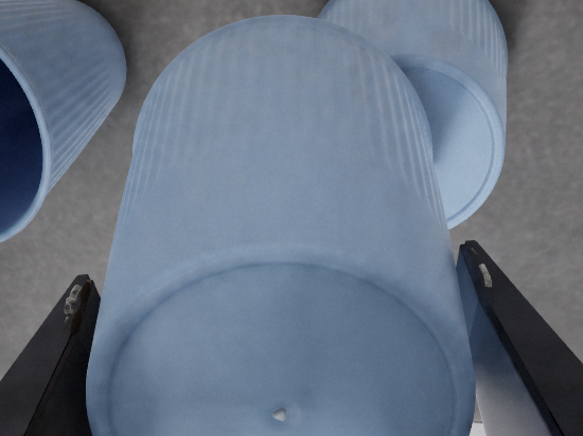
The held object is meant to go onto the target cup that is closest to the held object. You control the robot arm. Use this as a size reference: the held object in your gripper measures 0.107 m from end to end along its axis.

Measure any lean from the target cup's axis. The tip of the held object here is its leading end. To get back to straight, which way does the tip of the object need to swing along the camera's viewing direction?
Toward the camera
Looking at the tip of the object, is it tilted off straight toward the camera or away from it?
Away
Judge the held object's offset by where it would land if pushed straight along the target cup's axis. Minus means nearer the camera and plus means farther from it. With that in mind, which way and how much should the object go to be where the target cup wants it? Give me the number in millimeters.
-8 mm
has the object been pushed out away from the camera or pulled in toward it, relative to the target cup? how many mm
pushed out away from the camera, 8 mm
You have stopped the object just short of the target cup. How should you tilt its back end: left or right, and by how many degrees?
Left, 8°
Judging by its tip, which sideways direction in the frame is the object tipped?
Left
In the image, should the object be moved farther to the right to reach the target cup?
Yes
